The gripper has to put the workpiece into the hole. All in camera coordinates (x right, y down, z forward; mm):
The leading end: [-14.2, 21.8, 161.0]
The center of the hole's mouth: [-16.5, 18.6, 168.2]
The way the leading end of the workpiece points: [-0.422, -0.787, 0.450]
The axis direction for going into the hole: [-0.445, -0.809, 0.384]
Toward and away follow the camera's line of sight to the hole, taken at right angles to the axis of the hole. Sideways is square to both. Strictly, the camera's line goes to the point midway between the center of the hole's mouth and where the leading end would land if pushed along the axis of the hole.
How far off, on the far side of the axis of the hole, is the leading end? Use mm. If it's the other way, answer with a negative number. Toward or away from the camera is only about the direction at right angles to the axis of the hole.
-5

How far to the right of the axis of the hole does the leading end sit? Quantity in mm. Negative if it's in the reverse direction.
0

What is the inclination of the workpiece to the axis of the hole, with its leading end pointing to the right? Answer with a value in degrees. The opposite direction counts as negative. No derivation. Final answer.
1

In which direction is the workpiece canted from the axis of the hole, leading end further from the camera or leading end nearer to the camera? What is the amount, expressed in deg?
further, 4 degrees
